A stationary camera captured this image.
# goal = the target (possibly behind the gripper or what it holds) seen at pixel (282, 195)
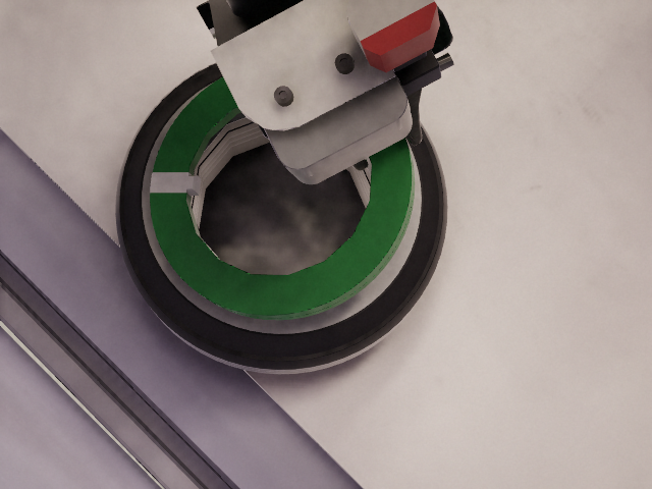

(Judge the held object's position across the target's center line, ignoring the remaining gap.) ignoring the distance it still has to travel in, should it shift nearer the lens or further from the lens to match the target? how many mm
further from the lens, 2.8 mm
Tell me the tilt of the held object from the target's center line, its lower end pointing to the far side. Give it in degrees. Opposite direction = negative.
-2.5
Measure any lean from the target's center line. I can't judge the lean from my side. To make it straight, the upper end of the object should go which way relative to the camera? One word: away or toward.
toward
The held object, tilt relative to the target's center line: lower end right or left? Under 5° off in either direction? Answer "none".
Right
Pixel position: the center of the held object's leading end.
[283, 190]
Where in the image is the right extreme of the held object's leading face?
[414, 176]
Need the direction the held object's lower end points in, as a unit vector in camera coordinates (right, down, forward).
[0.21, 0.26, 0.94]
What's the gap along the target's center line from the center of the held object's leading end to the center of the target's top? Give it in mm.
18.0 mm
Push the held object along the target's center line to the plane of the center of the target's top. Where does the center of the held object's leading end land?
[283, 200]
